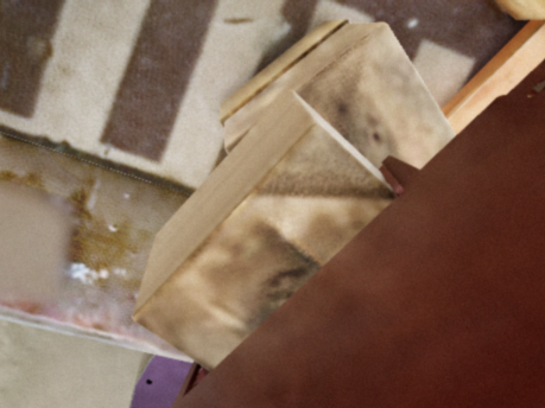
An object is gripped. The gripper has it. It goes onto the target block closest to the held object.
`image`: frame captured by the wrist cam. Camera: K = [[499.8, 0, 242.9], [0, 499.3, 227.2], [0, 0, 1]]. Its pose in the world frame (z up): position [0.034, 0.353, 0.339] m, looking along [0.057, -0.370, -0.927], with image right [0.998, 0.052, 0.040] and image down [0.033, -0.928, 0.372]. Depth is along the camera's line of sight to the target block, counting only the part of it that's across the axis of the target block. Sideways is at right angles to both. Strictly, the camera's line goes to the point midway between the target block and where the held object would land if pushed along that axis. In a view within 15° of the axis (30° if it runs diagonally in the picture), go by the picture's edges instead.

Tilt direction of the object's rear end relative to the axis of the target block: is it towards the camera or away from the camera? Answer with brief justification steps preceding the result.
Leading end at [295, 230]
30 mm back along its center line: [306, 263]
If it were straight, that would be at [306, 260]
The difference has a component of 2.5 px away from the camera
At about 2.37 px/mm, that's 2.5 / 2.37 = 1.1 mm
Its rear end leans asin(1.1 / 30) = 2° that way, so its leading end points towards the camera
Answer: away

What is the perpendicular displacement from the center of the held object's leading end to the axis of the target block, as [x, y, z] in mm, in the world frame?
[26.5, 26.8, 0.0]

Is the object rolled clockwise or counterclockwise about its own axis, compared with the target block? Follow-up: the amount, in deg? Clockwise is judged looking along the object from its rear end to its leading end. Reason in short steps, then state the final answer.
Across its leading end, its midline runs from [232, 293] to [366, 159]
Matched to the target block, that would run from [220, 283] to [378, 172]
So it's rolled about 11° counterclockwise
Answer: counterclockwise, 11 degrees

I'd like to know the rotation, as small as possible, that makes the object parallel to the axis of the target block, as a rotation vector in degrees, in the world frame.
[-2, 0, 0]

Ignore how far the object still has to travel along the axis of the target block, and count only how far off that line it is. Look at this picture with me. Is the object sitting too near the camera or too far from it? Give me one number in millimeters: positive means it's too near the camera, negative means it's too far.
-6.2 mm

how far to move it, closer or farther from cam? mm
closer, 6.2 mm

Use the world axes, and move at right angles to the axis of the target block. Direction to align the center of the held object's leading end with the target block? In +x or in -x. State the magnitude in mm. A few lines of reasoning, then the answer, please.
Move right ≈ 37.2 mm, along [0.81, 0.59, 0.00]
Move away from the camera ≈ -6.2 mm, along [0.59, -0.81, 0.00]
x: 37.2 × 0.81 + -6.2 × 0.59 = 26.5 mm
Answer: +x, 26.5 mm

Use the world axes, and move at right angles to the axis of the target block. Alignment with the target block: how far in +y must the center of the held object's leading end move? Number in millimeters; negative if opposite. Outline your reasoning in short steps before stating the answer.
Move right ≈ 37.2 mm, along [0.81, 0.59, 0.00]
Move away from the camera ≈ -6.2 mm, along [0.59, -0.81, 0.00]
y: 37.2 × 0.59 + -6.2 × -0.81 = 27.0 mm
Answer: +27.0

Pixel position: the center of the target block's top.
[358, 167]

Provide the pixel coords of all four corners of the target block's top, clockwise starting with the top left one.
[223, 148], [386, 19], [488, 184], [336, 287]

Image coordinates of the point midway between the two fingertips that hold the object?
[313, 270]

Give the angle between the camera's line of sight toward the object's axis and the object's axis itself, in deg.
26 degrees

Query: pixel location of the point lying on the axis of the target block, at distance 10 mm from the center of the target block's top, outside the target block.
[365, 173]

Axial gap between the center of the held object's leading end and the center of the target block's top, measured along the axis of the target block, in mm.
9.6 mm

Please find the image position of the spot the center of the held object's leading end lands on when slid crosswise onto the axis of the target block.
[364, 173]

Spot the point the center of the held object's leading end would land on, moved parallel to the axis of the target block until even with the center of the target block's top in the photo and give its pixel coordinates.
[293, 222]

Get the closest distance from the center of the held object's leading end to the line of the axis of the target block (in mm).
37.7 mm
